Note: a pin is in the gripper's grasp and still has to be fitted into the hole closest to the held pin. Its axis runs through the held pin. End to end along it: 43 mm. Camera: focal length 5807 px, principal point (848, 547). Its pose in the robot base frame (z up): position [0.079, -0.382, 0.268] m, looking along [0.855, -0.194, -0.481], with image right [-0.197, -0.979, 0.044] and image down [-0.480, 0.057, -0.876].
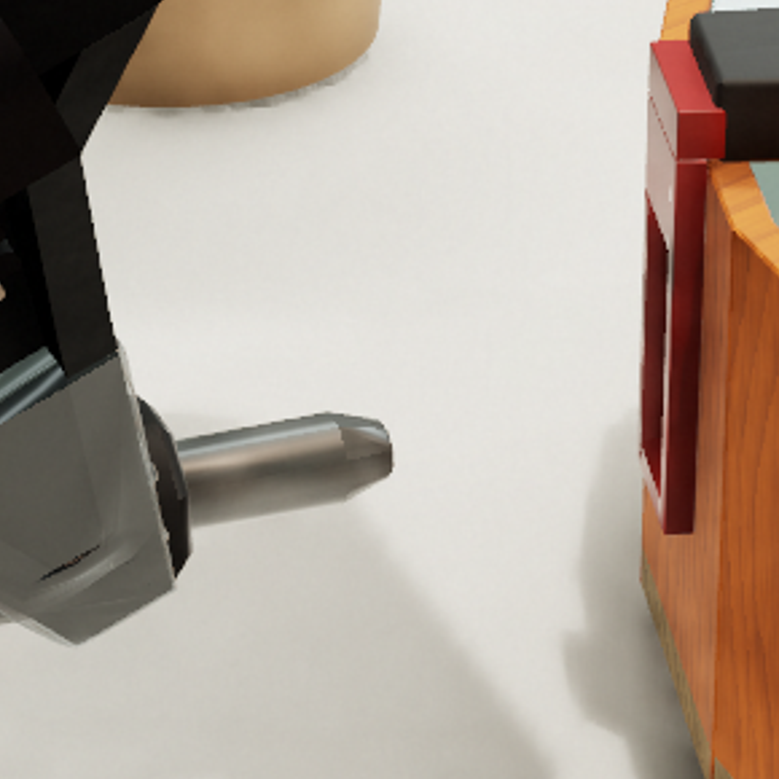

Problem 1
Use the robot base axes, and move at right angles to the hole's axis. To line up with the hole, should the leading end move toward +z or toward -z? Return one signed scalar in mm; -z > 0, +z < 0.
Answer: -7
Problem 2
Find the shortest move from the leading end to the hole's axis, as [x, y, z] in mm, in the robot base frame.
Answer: [3.9, 0.0, 6.9]
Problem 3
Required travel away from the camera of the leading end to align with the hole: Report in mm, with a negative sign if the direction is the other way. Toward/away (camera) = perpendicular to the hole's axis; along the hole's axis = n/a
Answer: 0
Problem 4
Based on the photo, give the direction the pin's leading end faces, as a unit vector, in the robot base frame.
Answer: [0.21, -0.98, 0.03]
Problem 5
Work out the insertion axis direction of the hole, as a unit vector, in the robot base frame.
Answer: [0.00, -1.00, 0.00]
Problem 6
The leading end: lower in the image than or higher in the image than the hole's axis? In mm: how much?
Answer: Lower, 8 mm
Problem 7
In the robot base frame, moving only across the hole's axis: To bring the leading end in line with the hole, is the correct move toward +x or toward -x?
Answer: +x
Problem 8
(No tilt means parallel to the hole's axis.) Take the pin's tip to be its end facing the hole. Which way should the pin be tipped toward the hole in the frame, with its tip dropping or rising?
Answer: dropping
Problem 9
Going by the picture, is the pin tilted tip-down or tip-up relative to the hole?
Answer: tip-up
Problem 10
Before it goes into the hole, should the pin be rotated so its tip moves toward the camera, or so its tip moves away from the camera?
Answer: It should be rotated so its tip moves toward the camera.
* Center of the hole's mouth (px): (655, 346)
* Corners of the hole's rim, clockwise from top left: (649, 204), (667, 252), (661, 488), (643, 438)
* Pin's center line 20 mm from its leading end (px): (178, 487)
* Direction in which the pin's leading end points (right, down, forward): [0.92, -0.19, 0.35]
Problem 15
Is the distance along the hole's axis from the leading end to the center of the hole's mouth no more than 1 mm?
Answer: No
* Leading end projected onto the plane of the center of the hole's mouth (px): (660, 432)
